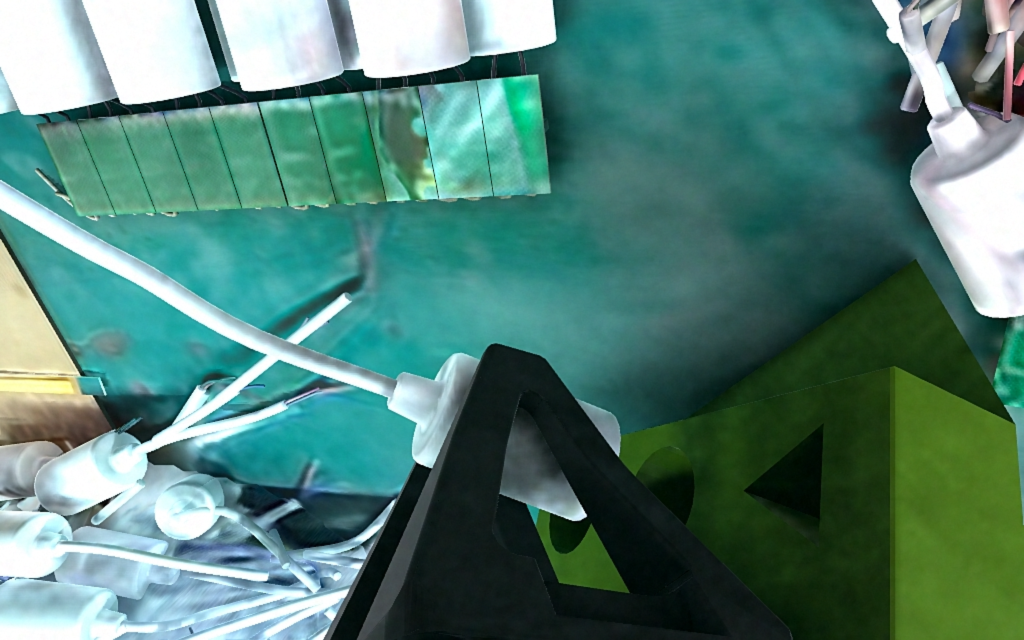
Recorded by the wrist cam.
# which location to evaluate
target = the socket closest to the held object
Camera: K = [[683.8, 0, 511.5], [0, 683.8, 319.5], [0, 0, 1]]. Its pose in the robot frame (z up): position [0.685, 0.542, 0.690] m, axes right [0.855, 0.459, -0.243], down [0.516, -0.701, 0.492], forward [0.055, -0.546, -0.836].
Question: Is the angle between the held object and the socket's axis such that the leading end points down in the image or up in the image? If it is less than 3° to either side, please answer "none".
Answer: none
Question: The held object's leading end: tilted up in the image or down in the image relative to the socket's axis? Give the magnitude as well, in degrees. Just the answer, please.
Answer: 2° down
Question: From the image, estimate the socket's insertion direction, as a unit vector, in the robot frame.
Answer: [0.96, -0.02, -0.29]
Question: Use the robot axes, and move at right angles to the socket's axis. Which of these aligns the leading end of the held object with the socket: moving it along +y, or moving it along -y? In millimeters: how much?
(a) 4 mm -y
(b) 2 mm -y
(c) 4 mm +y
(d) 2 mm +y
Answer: a
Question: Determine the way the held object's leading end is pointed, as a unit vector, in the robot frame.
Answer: [0.97, 0.00, -0.23]
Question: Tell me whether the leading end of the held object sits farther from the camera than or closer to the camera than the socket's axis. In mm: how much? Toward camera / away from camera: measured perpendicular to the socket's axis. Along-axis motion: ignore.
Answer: 3 mm closer
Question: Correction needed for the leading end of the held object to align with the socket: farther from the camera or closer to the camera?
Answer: Farther
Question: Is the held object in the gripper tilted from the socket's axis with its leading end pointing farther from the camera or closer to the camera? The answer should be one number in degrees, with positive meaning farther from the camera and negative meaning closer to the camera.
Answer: -4
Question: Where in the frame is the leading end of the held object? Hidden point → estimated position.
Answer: [590, 465]
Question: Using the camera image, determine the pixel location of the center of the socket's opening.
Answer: [658, 499]
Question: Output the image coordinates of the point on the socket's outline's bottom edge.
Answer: [642, 553]
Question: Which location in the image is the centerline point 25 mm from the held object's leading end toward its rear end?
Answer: [496, 429]
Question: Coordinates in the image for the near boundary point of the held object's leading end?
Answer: [615, 473]
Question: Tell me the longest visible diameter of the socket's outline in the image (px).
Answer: 112
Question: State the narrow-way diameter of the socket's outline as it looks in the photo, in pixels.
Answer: 64
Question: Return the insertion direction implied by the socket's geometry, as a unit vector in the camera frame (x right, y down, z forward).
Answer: [0.88, 0.36, 0.31]
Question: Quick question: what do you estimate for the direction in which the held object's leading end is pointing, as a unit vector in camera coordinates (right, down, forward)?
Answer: [0.89, 0.39, 0.25]
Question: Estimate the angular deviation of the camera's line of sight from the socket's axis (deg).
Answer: 56
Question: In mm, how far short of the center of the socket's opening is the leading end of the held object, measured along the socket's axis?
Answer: 23 mm
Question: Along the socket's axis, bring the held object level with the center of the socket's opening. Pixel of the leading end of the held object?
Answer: [668, 492]
